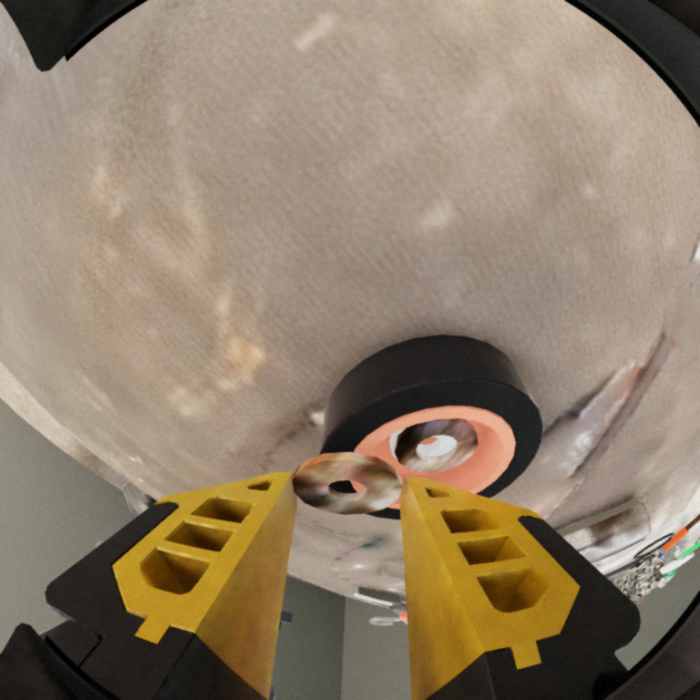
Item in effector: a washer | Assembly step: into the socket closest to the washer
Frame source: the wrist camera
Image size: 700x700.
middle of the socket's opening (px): (432, 469)
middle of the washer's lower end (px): (347, 483)
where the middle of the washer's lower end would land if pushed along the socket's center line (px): (348, 461)

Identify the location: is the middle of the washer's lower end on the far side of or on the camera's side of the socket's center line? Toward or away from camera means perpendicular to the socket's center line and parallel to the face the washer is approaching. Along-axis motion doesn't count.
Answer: camera's side

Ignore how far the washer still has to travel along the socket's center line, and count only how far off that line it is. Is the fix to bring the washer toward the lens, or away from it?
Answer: Away from the lens, 7 mm.

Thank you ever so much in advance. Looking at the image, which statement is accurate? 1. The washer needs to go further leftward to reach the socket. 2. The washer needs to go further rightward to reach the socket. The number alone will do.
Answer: 2

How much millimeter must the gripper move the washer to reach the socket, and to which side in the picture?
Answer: 25 mm to the right

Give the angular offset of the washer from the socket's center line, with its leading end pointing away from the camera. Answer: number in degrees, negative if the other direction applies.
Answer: -1

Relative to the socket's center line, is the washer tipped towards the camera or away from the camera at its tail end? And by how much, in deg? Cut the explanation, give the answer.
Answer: away, 1°
